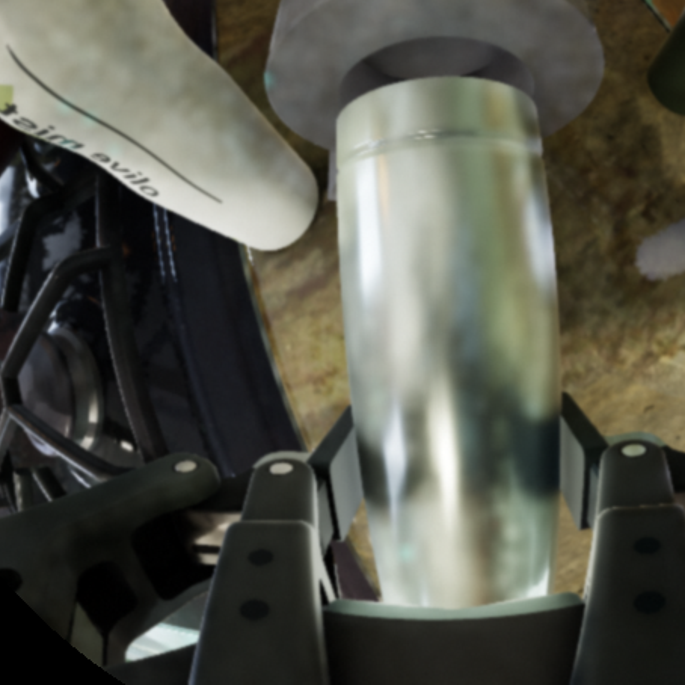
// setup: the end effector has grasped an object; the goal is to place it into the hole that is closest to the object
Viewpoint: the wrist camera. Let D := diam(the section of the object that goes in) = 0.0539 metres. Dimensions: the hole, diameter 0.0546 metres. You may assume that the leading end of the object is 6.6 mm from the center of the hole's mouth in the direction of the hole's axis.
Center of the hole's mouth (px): (436,101)
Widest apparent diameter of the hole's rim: 196 px
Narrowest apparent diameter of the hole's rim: 106 px
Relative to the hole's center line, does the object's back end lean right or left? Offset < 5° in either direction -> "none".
none
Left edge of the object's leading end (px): (339,130)
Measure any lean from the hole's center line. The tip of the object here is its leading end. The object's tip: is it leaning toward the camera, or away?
toward
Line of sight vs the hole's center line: 58°
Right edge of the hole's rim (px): (532,96)
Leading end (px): (436,121)
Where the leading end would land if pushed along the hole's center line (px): (435,101)
